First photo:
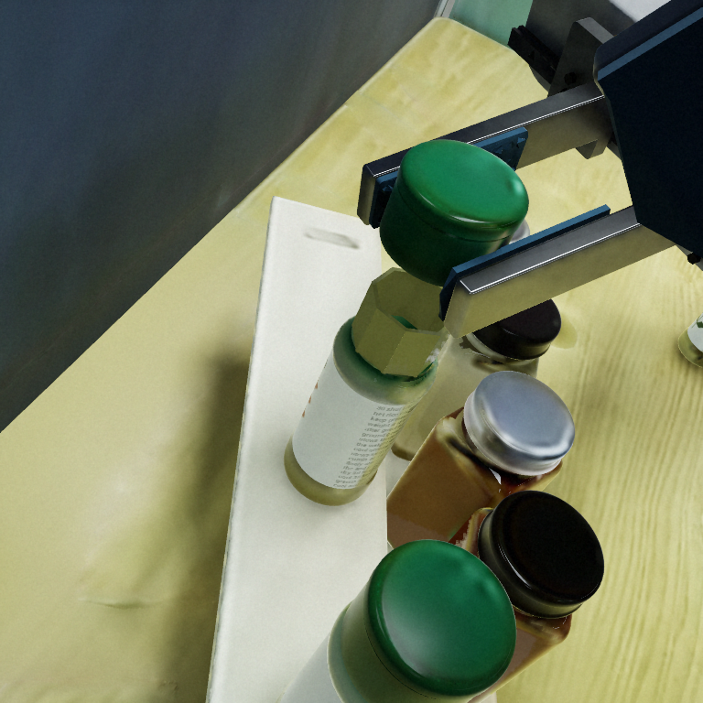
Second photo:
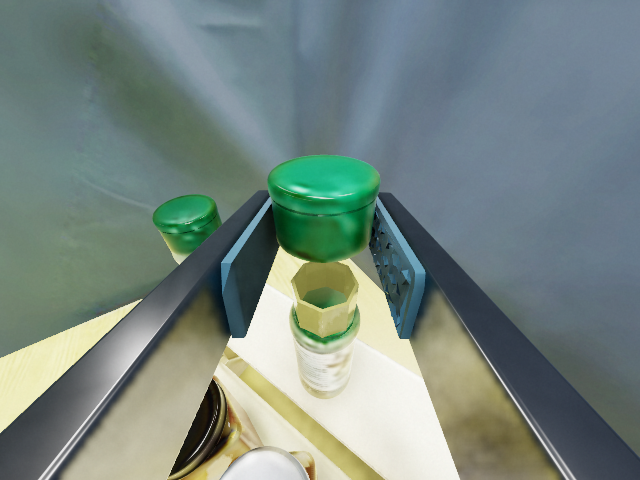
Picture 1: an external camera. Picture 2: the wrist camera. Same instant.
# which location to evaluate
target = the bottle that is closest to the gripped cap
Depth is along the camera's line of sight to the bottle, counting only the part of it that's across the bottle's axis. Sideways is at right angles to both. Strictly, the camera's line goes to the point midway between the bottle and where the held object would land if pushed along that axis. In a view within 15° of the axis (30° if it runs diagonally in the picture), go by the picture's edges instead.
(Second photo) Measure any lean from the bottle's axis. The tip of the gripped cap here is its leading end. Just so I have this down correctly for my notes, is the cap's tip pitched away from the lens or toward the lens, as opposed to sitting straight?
Toward

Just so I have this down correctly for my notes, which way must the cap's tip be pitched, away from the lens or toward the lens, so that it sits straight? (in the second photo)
Away

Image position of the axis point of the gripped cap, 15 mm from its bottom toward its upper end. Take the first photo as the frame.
[456, 203]

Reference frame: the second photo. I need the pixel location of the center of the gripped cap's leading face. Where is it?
[323, 232]

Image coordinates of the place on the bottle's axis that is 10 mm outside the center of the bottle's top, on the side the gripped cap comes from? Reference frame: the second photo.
[324, 266]

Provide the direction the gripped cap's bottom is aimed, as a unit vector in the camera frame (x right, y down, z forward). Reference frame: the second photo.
[0.01, 0.79, 0.61]

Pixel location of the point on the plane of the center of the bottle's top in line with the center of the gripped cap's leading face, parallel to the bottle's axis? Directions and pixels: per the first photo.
[406, 303]

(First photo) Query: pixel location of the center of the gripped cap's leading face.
[437, 244]

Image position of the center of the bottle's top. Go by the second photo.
[324, 282]

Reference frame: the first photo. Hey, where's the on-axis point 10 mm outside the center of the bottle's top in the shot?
[428, 277]

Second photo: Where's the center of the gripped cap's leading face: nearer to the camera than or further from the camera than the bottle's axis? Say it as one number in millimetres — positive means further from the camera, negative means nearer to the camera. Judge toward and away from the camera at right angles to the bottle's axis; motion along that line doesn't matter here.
3.8

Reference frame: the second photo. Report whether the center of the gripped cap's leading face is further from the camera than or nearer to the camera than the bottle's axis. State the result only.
further

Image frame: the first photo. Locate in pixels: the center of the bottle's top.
[415, 300]

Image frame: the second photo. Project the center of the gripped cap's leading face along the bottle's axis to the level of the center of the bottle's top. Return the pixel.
[323, 275]

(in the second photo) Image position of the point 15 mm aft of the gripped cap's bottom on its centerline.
[323, 195]

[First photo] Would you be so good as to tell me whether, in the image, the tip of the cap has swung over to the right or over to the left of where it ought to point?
It has swung 2° over to the right.

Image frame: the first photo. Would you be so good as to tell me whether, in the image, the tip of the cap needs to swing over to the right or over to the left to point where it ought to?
It needs to swing 2° over to the left.
